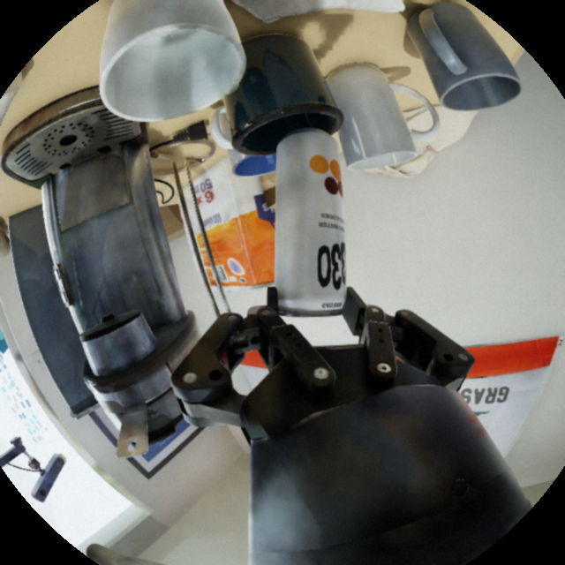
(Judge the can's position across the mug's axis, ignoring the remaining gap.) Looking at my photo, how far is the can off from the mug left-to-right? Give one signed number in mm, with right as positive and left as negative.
+13.7 mm
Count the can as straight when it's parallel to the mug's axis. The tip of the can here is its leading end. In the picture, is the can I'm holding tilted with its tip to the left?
No
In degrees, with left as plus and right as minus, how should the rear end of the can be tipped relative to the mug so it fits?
-11°
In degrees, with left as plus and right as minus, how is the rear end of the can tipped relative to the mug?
+11°
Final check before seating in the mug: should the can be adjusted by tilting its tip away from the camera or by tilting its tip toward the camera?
It should be adjusted by tilting its tip 20° toward the camera.
